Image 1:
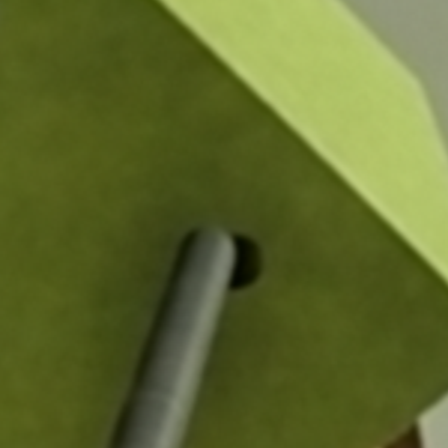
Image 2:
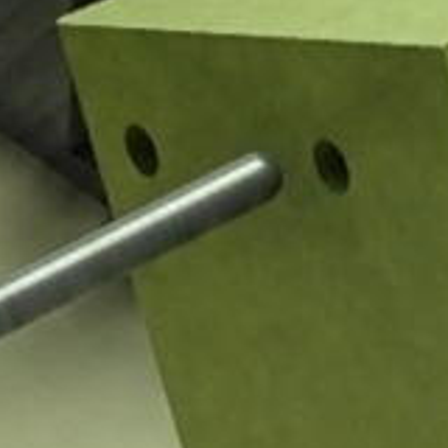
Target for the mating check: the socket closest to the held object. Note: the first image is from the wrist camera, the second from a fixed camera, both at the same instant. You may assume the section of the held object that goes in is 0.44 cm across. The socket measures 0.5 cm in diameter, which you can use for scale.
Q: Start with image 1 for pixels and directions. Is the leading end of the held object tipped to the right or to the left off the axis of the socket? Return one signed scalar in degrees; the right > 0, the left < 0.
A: 9

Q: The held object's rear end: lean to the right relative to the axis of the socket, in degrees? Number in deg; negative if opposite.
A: -9

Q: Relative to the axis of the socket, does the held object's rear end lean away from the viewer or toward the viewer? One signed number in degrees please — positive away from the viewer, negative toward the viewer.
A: -3

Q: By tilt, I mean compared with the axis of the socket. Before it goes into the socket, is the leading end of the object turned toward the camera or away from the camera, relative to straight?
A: away

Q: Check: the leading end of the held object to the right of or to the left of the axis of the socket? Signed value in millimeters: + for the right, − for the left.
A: -2

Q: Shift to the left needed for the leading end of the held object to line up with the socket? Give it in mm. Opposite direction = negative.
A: -2

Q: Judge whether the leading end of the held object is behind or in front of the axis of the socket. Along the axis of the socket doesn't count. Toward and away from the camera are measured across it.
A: in front
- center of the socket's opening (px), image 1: (234, 262)
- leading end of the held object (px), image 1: (210, 242)
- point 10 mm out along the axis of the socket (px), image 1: (240, 322)
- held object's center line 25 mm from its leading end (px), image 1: (159, 398)
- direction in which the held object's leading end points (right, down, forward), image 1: [0.24, -0.46, 0.86]
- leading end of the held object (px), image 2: (278, 168)
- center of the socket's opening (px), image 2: (331, 166)
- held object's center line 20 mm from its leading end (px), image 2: (76, 270)
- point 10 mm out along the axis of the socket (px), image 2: (235, 208)
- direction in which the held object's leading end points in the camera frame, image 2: [0.81, -0.43, 0.40]
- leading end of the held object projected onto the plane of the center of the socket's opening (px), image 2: (304, 156)
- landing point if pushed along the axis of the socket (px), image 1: (208, 227)

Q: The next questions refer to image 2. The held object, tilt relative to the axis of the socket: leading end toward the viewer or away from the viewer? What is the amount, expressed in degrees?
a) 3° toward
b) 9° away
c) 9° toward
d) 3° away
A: c

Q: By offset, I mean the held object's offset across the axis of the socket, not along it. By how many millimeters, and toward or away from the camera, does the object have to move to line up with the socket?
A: 3 mm toward the camera.

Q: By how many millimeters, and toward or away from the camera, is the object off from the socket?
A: 3 mm away from the camera.
